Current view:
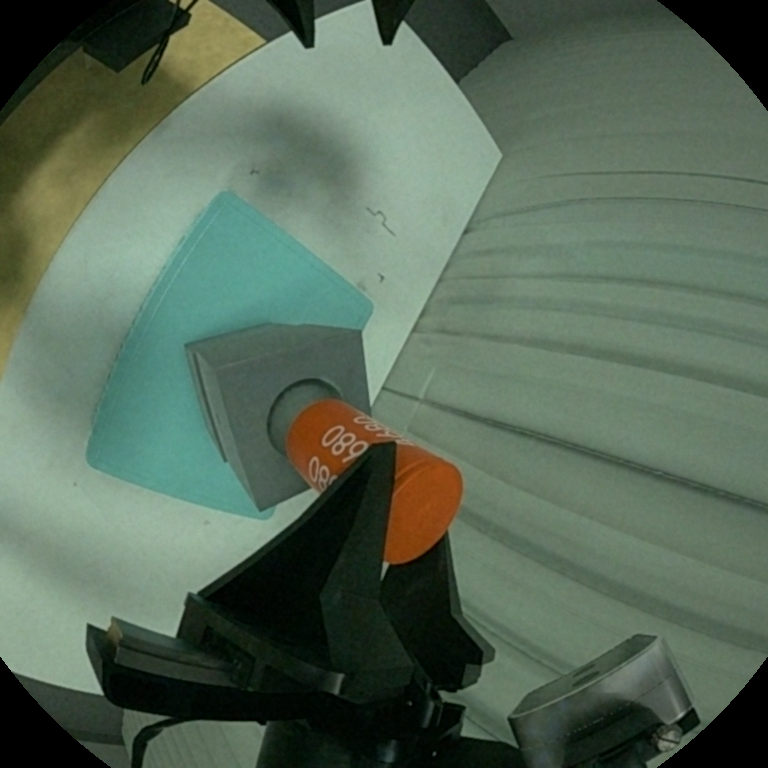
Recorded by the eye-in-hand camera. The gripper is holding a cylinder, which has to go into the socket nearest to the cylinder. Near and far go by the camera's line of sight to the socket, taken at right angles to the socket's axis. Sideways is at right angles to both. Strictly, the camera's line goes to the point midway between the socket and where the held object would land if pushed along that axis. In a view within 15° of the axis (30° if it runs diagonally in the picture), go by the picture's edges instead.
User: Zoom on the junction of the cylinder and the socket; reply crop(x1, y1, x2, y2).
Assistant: crop(200, 300, 450, 550)
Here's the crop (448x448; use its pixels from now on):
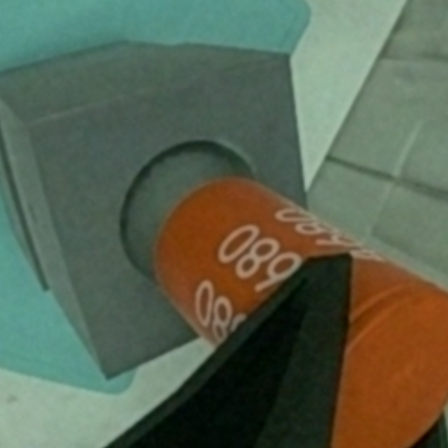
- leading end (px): (223, 248)
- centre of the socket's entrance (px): (194, 217)
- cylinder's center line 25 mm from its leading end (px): (264, 283)
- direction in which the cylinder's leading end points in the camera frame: [-0.60, -0.25, 0.76]
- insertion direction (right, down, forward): [-0.64, -0.20, 0.74]
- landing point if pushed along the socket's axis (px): (200, 233)
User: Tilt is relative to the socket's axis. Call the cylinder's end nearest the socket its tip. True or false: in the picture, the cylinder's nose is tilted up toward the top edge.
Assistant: True
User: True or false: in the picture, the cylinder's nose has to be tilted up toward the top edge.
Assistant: False
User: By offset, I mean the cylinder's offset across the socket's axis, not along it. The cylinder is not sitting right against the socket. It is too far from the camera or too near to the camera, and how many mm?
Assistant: Too far from the camera, by 5 mm.
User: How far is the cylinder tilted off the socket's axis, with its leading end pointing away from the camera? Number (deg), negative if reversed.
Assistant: 0
